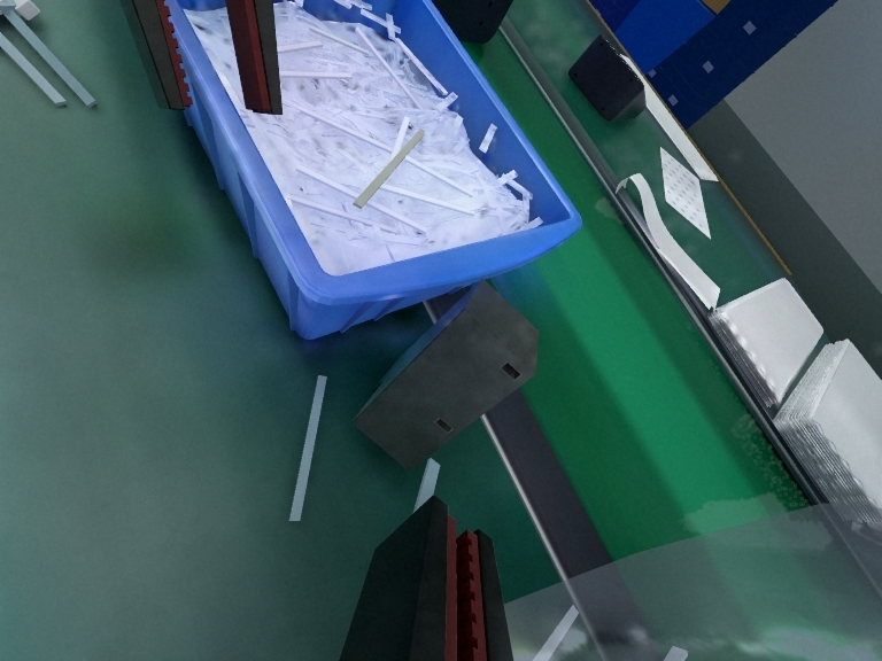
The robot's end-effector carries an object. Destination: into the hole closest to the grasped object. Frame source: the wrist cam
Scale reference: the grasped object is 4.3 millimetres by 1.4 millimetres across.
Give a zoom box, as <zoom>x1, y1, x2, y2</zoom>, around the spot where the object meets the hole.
<zoom>370, 390, 500, 520</zoom>
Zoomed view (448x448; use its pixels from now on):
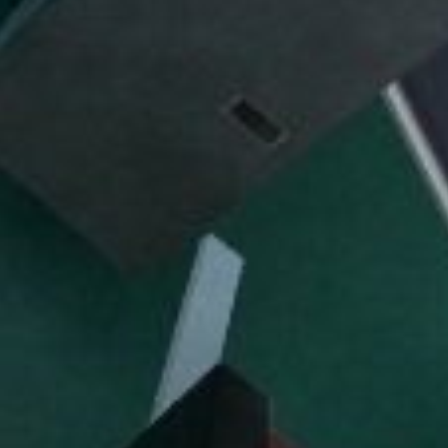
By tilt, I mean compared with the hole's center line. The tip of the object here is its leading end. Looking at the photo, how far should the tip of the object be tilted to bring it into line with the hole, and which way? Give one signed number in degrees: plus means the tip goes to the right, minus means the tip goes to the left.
5°
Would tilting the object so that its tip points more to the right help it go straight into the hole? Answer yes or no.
yes
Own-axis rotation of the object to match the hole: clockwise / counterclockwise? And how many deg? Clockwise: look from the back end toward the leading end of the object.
Hard to tell from this view: somewhere between 18 deg clockwise and 14 deg counterclockwise. I'd look again from closer, or from another side.
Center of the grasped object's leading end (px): (222, 249)
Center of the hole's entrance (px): (255, 121)
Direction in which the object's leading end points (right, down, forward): [0.18, -0.44, 0.88]
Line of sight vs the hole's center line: 42 deg
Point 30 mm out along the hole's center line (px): (168, 336)
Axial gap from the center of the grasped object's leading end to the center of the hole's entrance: 0.0184 m
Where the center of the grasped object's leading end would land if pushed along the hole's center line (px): (269, 128)
